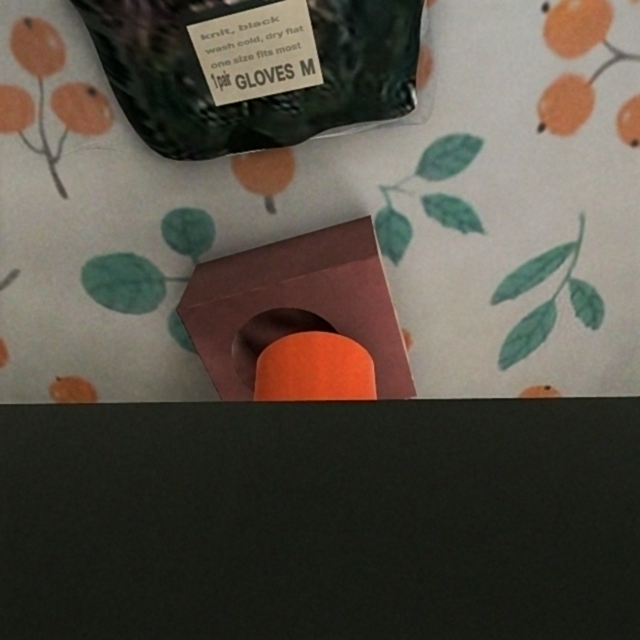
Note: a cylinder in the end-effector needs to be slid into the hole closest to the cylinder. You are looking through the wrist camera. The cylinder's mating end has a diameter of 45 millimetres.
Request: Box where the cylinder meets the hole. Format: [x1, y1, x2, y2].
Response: [200, 230, 460, 490]
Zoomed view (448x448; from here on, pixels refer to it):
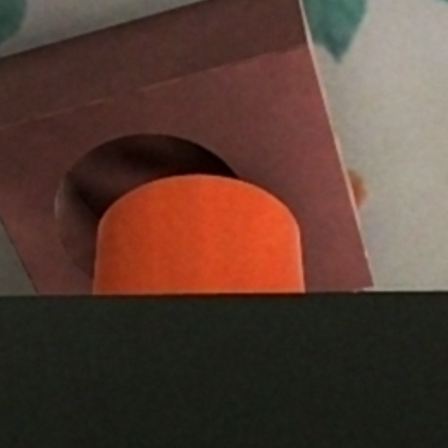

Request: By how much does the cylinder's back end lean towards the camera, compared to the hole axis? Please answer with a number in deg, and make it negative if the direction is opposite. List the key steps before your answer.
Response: If it were straight, the cylinder would be seen about 36° from end-on
It's seen about 54° from end-on
Its back end leans 54 - 36 = 18° away from the camera, so its leading end points towards the camera
So: -18

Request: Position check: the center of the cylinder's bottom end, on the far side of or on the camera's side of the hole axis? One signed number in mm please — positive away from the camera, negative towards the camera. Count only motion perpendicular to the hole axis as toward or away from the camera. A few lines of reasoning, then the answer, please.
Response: Leading end at (199, 237), hole at (153, 221)
Gap along the axis ≈ 9.1 mm
Pushed straight in, it lands at (199, 213)
Its miss has a component of 10.3 px towards the camera
Scale that way ≈ 3.63 px/mm
Offset = 10.3 / 3.63 = 2.8 mm
So: -2.8

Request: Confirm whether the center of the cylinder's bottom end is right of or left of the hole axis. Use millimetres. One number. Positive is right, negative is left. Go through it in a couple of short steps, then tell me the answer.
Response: Leading end at (199, 237), hole at (153, 221)
Gap along the axis ≈ 9.1 mm
Pushed straight in, it lands at (199, 213)
Its miss has a component of 45.3 px right
Scale that way ≈ 4.42 px/mm
Offset = 45.3 / 4.42 = 10.2 mm
So: 10.2

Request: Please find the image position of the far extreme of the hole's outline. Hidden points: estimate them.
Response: (150, 299)

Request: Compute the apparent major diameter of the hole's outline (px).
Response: 198 px

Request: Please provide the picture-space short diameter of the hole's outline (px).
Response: 165 px

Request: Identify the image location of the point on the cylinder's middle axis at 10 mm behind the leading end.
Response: (199, 276)

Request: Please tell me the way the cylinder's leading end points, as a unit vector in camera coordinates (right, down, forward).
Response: [0.00, -0.76, 0.65]

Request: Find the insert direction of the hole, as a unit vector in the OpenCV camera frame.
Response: [0.01, -0.51, 0.86]

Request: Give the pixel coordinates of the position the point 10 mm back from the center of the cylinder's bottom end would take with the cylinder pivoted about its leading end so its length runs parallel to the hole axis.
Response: (198, 265)
